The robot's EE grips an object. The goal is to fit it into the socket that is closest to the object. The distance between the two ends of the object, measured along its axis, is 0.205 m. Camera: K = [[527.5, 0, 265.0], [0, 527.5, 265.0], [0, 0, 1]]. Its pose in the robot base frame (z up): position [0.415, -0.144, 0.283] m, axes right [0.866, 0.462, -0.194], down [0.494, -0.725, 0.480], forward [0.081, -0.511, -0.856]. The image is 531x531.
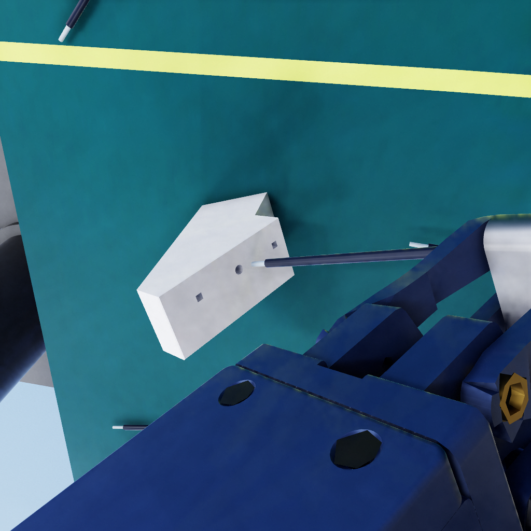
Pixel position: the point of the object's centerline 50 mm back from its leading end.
(334, 258)
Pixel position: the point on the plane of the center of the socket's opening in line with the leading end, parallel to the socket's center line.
(249, 263)
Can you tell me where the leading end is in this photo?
(252, 264)
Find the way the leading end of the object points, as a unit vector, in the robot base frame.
[-0.52, -0.72, -0.46]
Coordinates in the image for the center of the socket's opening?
(239, 269)
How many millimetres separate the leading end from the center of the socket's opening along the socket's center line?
2.6 mm
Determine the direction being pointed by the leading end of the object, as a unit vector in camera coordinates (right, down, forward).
[-0.70, 0.04, 0.72]
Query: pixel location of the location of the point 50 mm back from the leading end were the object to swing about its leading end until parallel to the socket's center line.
(334, 280)
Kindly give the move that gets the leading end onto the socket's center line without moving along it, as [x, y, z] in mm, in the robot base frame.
[-2.9, -2.3, 5.7]
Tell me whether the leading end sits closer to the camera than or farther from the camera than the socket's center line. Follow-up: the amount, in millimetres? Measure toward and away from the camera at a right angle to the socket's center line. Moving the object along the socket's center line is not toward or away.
Farther, 5.6 mm
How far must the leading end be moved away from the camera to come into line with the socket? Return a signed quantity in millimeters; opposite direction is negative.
-5.6
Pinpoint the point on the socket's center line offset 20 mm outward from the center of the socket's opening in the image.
(268, 276)
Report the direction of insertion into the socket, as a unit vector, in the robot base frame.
[-0.61, -0.58, -0.54]
